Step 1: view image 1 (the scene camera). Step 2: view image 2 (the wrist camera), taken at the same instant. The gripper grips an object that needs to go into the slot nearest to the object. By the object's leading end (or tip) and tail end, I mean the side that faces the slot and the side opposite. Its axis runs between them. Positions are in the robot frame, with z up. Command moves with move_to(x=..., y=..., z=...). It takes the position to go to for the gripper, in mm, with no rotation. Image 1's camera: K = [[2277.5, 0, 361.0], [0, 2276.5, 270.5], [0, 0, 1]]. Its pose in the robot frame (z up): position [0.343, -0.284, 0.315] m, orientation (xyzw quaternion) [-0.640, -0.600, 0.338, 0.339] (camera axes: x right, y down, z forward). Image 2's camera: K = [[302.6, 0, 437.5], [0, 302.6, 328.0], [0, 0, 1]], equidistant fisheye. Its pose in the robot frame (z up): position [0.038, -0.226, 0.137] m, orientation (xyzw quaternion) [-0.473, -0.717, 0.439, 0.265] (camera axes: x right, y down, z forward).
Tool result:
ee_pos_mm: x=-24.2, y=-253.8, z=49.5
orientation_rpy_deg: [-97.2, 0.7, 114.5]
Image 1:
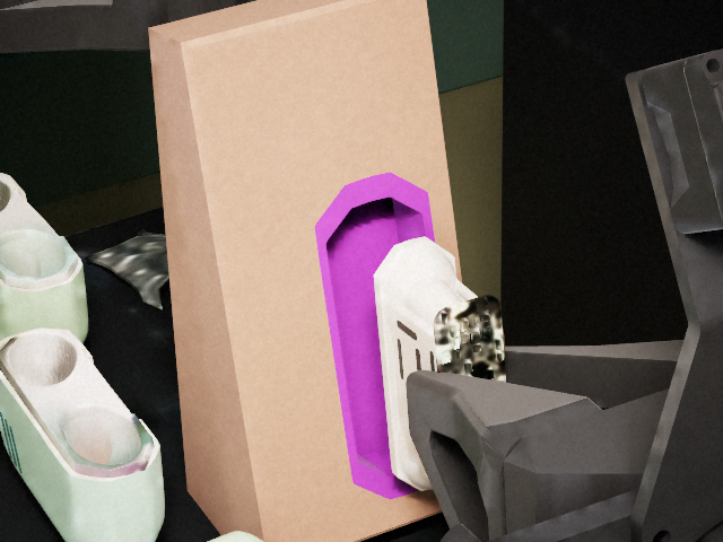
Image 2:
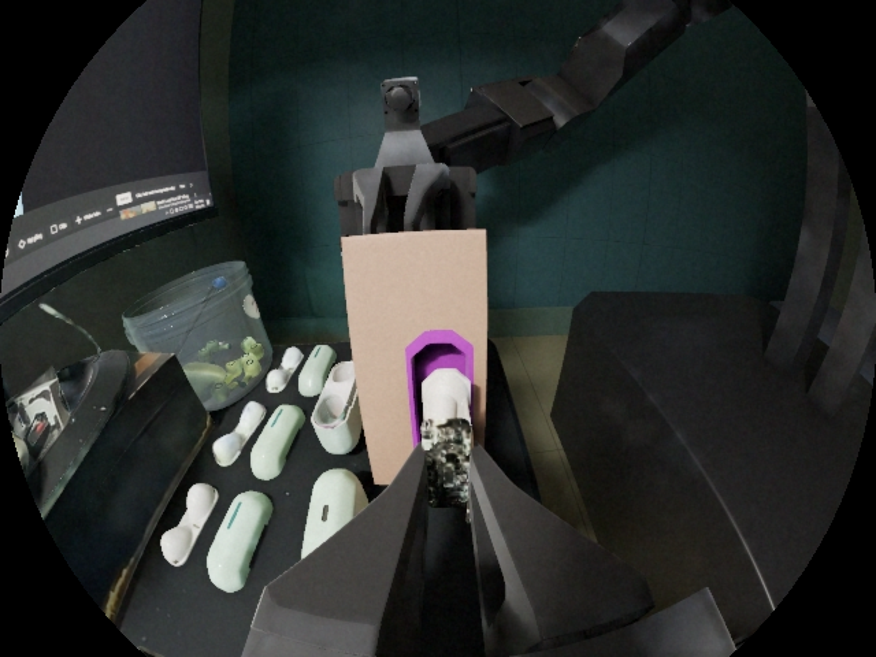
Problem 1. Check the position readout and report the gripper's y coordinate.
-253.8 mm
